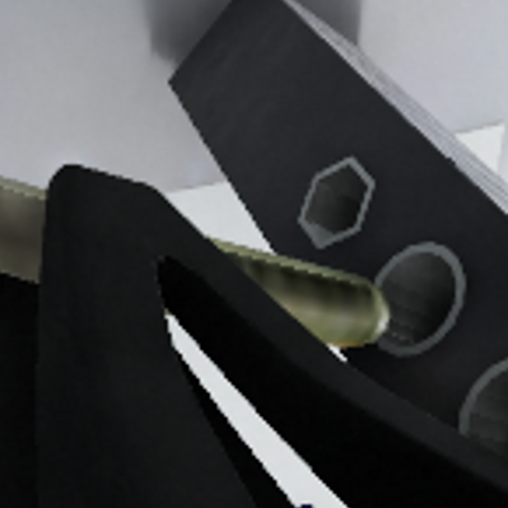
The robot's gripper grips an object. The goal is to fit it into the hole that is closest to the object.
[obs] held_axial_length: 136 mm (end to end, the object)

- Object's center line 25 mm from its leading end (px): (255, 291)
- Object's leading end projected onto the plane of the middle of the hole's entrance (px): (376, 317)
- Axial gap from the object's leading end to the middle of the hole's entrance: 1.1 mm
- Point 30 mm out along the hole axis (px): (274, 233)
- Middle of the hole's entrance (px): (414, 298)
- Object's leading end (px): (371, 315)

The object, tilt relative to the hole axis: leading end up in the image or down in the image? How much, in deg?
7° up

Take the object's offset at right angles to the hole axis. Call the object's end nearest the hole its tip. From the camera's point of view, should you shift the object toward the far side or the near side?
The near side

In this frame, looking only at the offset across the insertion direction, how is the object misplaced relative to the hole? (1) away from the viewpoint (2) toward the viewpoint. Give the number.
1

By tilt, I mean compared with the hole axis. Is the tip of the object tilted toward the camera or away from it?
away

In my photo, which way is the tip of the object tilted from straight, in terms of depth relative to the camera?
Away from the camera
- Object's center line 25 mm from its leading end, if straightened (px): (256, 265)
